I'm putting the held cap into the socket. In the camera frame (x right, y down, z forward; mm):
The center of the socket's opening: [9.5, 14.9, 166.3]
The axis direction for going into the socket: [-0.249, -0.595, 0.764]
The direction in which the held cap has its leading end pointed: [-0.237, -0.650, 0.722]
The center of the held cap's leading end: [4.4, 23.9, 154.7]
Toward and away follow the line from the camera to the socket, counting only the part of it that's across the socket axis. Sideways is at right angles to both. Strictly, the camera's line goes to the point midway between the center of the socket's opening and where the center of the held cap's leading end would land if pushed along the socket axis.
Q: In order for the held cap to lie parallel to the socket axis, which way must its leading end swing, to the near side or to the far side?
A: far side
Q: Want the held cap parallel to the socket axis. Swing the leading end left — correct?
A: yes
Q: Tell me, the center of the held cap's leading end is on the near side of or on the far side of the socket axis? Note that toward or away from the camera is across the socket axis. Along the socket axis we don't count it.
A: near side
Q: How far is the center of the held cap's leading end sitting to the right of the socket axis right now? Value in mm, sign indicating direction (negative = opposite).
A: -8.2
